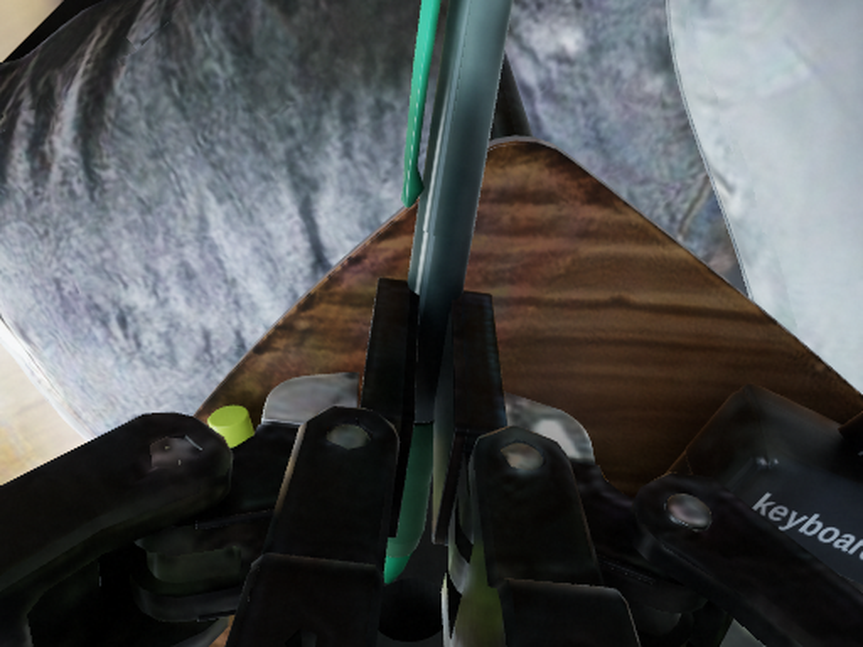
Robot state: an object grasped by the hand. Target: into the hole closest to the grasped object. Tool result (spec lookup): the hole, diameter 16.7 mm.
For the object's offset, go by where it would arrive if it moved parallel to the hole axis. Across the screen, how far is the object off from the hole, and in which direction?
4 mm to the left

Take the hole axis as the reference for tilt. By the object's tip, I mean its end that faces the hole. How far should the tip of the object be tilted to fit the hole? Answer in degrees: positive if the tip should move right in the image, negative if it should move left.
+8°

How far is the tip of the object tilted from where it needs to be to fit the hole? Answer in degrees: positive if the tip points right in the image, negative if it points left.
-8°

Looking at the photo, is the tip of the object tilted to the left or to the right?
To the left.

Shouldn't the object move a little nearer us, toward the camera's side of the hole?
Yes

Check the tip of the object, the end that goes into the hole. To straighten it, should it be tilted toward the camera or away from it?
Toward the camera

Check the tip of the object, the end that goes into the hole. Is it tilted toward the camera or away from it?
Away from it
